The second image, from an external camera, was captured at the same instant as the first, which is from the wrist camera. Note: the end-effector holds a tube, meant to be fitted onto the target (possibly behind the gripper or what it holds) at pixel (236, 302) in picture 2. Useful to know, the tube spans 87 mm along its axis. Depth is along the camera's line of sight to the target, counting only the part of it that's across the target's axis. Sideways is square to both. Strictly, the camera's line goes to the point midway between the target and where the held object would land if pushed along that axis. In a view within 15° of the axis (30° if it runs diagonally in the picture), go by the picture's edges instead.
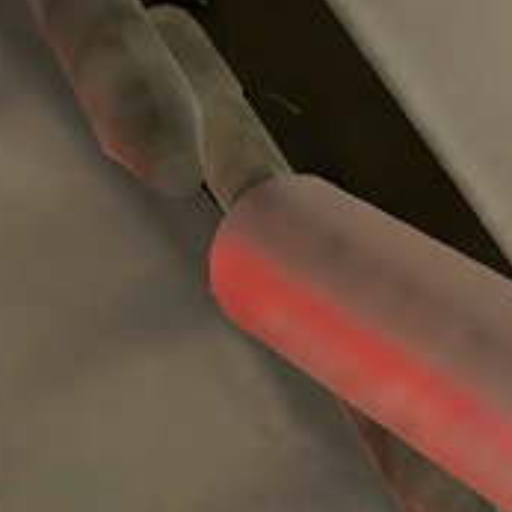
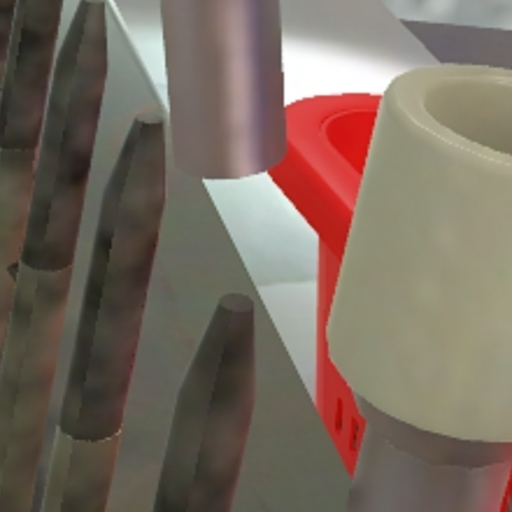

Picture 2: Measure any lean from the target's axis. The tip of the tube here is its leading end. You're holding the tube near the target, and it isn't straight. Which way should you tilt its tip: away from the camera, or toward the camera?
toward
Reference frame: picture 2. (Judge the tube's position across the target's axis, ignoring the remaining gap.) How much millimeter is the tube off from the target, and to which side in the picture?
4.0 mm to the left
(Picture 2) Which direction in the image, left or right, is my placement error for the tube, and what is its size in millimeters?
Left, 4.0 mm
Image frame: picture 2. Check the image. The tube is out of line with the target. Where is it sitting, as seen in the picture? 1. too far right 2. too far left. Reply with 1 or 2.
2
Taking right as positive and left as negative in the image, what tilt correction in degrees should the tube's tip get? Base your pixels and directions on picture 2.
-14°
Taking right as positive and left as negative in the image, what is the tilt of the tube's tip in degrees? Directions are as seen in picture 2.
14°
